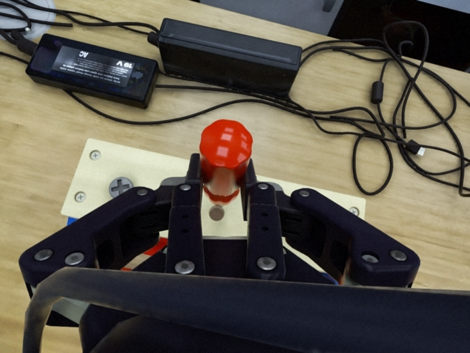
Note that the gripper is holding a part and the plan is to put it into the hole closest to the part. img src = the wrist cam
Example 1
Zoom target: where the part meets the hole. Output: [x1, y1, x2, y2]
[160, 140, 260, 240]
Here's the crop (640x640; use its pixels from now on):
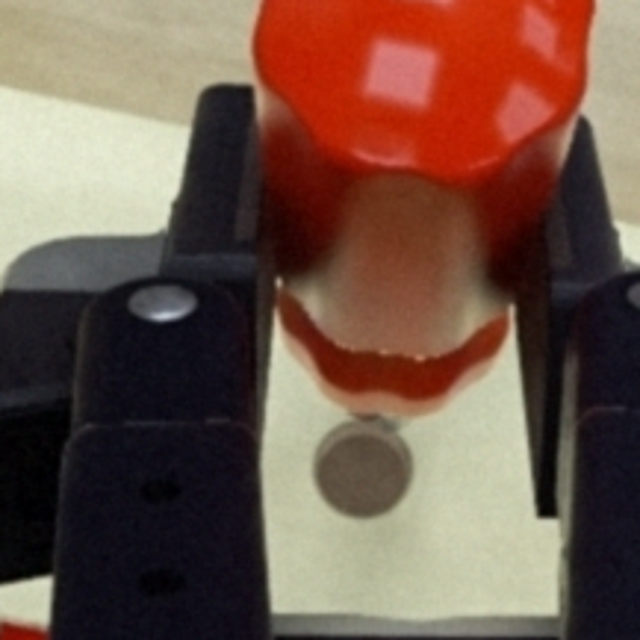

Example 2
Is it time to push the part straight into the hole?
No. Shift the part 2 mm left and 7 mm down in the image. Then guide it straight in.

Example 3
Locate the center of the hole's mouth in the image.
[362, 468]

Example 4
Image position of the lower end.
[383, 411]

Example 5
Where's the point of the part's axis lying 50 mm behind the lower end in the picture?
[394, 310]

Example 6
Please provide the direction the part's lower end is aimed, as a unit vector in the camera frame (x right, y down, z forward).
[-0.07, 0.30, 0.95]

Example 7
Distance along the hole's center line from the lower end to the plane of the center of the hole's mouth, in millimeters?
Can't tell exactly when looking along the axis: probably 0 to 10 mm. A look from the side would help.

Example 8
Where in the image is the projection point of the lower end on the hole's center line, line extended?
[363, 465]

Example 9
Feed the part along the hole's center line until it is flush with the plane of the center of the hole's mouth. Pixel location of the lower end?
[382, 414]

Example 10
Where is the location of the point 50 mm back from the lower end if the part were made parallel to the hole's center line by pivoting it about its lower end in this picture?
[394, 319]
